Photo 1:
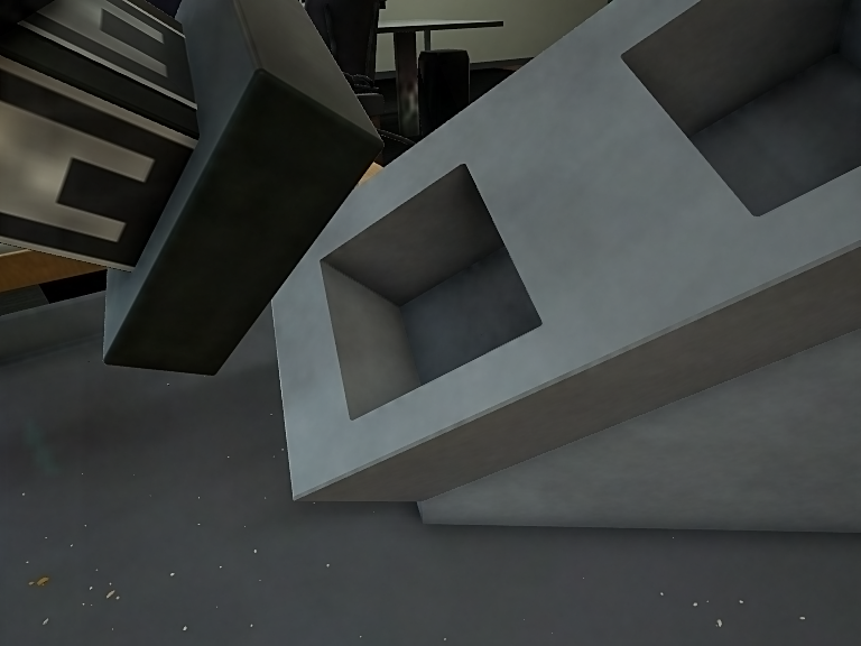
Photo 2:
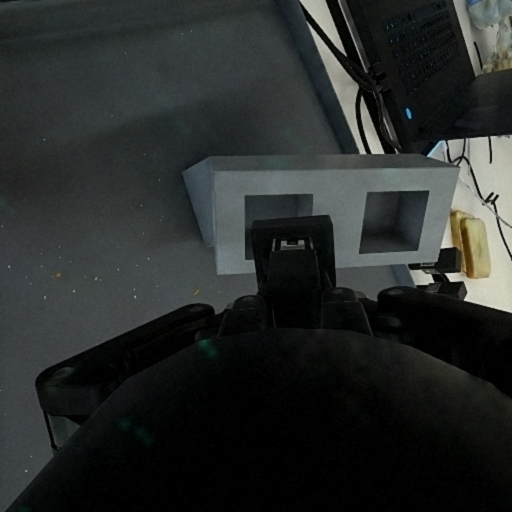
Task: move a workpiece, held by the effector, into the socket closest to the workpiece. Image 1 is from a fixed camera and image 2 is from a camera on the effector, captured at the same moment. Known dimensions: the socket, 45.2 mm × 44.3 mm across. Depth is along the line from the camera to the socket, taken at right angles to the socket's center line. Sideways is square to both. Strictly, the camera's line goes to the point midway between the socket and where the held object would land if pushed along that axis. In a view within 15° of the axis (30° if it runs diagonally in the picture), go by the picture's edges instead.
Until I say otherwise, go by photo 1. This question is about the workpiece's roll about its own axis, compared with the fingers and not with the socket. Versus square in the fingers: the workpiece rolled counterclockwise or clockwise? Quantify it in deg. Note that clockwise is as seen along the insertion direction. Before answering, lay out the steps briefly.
Across its leading end, its midline runs from (205, 277) to (340, 56)
Square in the fingers, that would run from (205, 279) to (339, 55)
So it's rolled about 1° clockwise
Final answer: 1° clockwise
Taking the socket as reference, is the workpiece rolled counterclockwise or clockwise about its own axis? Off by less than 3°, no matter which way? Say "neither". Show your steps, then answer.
Across its leading end, its midline runs from (205, 277) to (340, 56)
Matched to the socket, that would run from (204, 265) to (345, 67)
So it's rolled about 7° counterclockwise
Final answer: Counterclockwise
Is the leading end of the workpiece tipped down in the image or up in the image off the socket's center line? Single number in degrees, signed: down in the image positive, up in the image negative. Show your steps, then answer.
Leading end at (263, 182)
20 mm back along its center line: (102, 115)
If it were straight, that would be at (121, 85)
The difference has a component of 36.3 px down in the image
At about 8.67 px/mm, that's 36.3 / 8.67 = 4.2 mm
Its tail end leans asin(4.2 / 20) = 12° that way, so its leading end points up in the image
Final answer: -12
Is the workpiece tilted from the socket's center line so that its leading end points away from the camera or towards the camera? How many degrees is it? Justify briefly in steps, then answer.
If it were straight, the workpiece would be seen about 62° from end-on
It's seen about 69° from end-on
Its tail end leans 69 - 62 = 7° away from the camera, so its leading end points towards the camera
Final answer: 7° towards
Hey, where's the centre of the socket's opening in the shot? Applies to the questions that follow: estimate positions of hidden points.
(410, 286)
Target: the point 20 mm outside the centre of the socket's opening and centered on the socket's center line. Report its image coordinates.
(350, 245)
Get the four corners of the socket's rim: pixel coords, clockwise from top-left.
(319, 260), (468, 158), (542, 325), (348, 422)
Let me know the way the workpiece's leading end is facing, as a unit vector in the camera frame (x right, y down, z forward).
[0.69, 0.18, 0.70]
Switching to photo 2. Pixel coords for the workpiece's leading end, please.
(294, 252)
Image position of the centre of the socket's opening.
(278, 227)
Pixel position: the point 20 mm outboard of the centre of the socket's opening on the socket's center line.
(285, 239)
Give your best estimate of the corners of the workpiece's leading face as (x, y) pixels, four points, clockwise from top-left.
(252, 219), (332, 213), (333, 283), (260, 286)
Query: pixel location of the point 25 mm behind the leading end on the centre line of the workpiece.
(294, 273)
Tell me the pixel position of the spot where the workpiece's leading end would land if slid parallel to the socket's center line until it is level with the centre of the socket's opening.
(279, 227)
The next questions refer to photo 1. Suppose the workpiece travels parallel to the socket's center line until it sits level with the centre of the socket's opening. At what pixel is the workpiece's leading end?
(411, 284)
